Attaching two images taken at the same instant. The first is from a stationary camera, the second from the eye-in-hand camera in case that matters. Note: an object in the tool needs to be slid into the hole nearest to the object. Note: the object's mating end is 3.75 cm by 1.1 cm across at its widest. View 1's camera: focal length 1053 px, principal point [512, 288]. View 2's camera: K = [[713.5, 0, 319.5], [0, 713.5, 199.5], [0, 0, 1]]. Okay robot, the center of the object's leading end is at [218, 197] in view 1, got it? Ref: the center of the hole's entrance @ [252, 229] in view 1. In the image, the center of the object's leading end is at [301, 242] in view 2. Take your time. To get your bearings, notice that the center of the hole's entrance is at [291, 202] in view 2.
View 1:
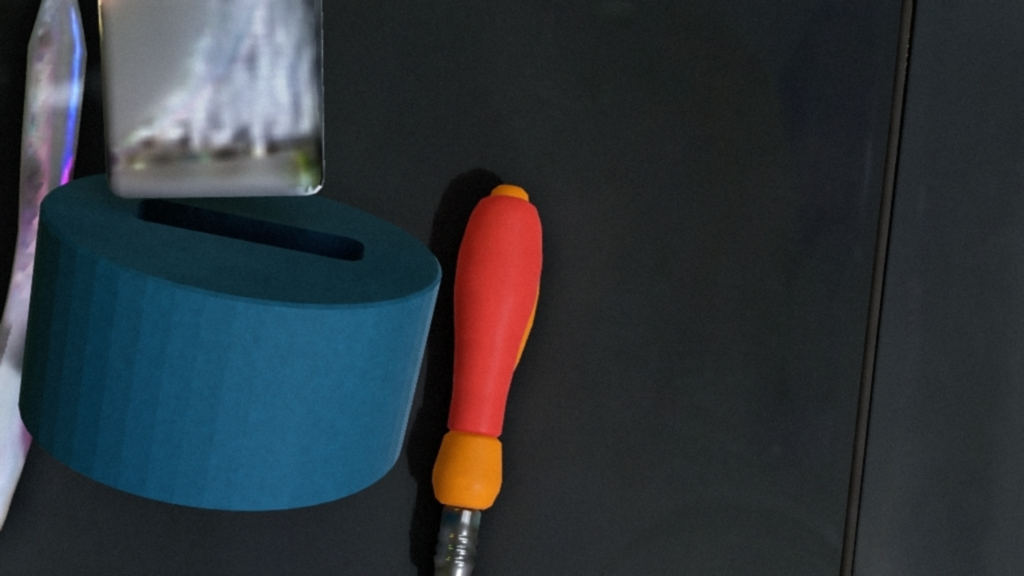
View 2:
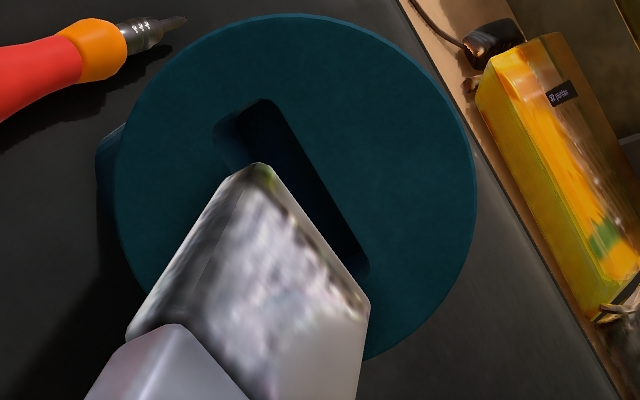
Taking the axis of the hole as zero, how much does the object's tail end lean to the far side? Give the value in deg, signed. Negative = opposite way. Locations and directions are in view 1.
16
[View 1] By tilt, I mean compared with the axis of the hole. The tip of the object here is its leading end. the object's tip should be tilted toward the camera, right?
no
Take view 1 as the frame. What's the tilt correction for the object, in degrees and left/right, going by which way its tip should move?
11° left
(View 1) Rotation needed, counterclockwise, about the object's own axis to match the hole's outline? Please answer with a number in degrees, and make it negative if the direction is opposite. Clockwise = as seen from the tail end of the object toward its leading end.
-1
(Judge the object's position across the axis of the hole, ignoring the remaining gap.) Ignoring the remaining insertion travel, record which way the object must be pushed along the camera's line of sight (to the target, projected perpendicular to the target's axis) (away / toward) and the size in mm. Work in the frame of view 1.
Toward, 2 mm
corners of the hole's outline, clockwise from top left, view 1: [144, 196], [365, 240], [363, 263], [126, 217]
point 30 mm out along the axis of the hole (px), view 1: [280, 65]
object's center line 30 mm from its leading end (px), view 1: [212, 26]
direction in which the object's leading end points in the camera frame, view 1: [0.01, 1.00, 0.08]
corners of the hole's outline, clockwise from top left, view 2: [204, 128], [268, 90], [377, 274], [314, 308]
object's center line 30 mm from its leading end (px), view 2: [264, 348]
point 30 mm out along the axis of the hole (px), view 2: [271, 240]
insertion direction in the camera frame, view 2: [0.06, -0.18, 0.98]
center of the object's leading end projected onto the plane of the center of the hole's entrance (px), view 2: [303, 236]
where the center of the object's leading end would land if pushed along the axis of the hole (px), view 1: [214, 219]
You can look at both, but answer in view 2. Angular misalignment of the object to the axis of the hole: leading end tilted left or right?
right
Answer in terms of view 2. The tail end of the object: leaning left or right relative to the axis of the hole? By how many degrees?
left, 6 deg
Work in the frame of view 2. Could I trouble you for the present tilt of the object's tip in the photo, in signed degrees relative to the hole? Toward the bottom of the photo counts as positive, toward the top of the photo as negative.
-18°
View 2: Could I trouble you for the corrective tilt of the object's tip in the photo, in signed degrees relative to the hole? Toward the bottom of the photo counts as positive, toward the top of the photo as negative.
+18°
